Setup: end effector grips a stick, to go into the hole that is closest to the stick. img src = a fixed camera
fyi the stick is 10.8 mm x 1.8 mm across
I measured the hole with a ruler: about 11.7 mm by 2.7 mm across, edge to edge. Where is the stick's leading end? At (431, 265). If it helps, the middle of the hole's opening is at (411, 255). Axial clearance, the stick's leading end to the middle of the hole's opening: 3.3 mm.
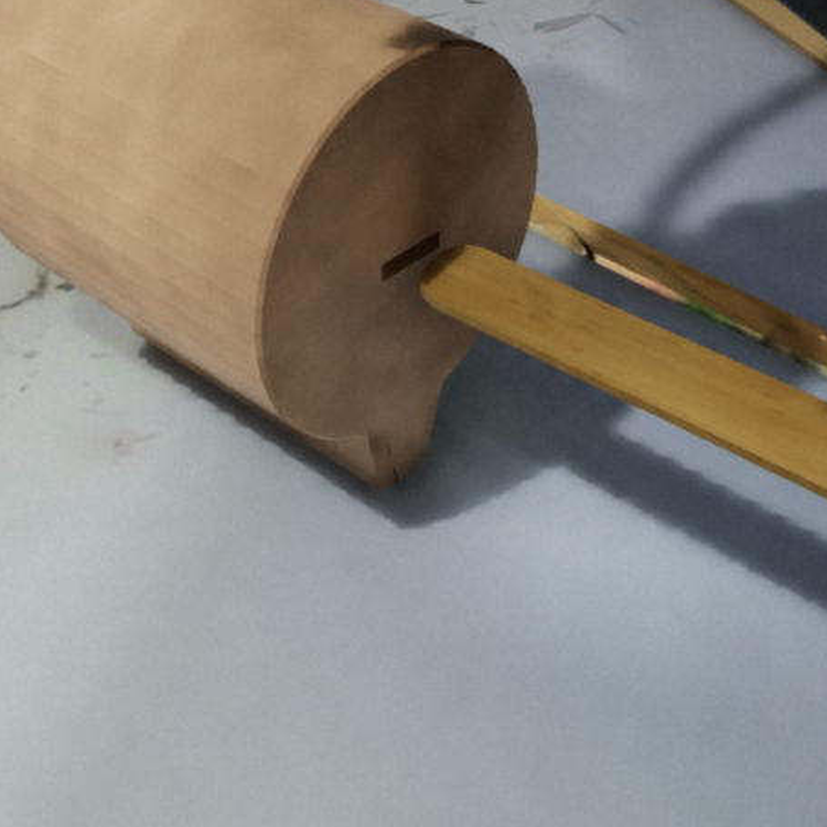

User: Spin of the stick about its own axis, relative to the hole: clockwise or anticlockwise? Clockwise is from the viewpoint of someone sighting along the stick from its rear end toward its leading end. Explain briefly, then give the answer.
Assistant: Across its leading end, its midline runs from (412, 283) to (449, 246)
Matched to the hole, that would run from (412, 277) to (449, 253)
So it's rolled about 15° anticlockwise
Answer: anticlockwise
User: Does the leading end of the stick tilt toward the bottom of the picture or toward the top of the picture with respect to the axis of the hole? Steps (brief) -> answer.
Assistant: Leading end at (431, 265)
50 mm back along its center line: (759, 418)
If it were straight, that would be at (751, 433)
The difference has a component of 17.3 px toward the top of the picture
At about 8.73 px/mm, that's 17.3 / 8.73 = 2.0 mm
Its rear end leans asin(2.0 / 50) = 2° that way, so its leading end points toward the bottom of the picture
Answer: down
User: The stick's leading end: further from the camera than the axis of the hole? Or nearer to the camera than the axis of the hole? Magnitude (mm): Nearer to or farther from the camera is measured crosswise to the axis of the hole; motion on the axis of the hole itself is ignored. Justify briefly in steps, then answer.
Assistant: Leading end at (431, 265), hole at (411, 255)
Gap along the axis ≈ 3.3 mm
Pushed straight in, it lands at (413, 255)
Its miss has a component of 1.7 px further from the camera
Scale that way ≈ 4.08 px/mm
Offset = 1.7 / 4.08 = 0.4 mm
Answer: further, 0.4 mm
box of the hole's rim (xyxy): [381, 230, 440, 282]
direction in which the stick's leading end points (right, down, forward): [-0.77, -0.46, 0.45]
